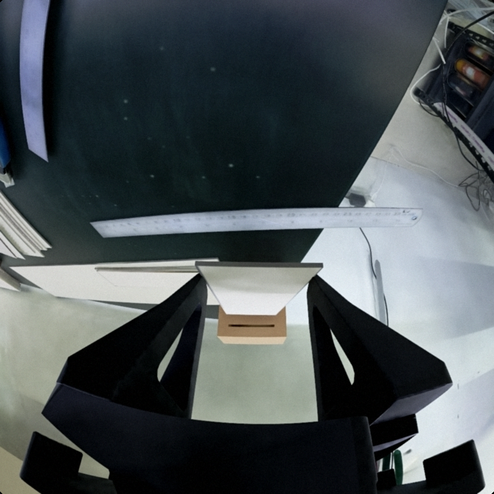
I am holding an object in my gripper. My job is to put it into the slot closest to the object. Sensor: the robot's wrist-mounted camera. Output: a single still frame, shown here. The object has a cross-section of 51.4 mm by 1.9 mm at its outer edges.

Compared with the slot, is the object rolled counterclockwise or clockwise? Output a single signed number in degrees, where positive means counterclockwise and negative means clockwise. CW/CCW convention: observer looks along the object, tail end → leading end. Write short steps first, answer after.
Across its leading end, its midline runs from [226, 313] to [275, 314]
Matched to the slot, that would run from [226, 313] to [275, 314]
So it's rolled about 0°
Final answer: 0

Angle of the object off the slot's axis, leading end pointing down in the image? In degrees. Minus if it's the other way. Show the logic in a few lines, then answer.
Leading end at [251, 313]
50 mm back along its center line: [252, 306]
If it were straight, that would be at [248, 297]
The difference has a component of 9.0 px down in the image
At about 1.12 px/mm, that's 9.0 / 1.12 = 8.0 mm
Its tail end leans asin(8.0 / 50) = 9° that way, so its leading end points up in the image
Final answer: -9

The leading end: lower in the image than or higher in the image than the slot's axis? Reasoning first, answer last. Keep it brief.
Leading end at [251, 313], slot at [251, 325]
Gap along the axis ≈ 24.7 mm
Pushed straight in, it lands at [252, 319]
Its miss has a component of 6.0 px up in the image
Scale that way ≈ 0.85 px/mm
Offset = 6.0 / 0.85 = 7.1 mm
Final answer: Higher

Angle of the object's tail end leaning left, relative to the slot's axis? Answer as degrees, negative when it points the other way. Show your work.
Leading end at [251, 313]
50 mm back along its center line: [252, 306]
If it were straight, that would be at [248, 297]
The difference has a component of 3.9 px right
At about 1.19 px/mm, that's 3.9 / 1.19 = 3.3 mm
Its tail end leans asin(3.3 / 50) = 4° that way, so its leading end points left
Final answer: -4

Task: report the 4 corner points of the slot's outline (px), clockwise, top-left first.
[228, 324], [274, 324], [274, 327], [228, 326]

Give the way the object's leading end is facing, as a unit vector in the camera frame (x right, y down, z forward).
[0.00, 0.39, 0.92]
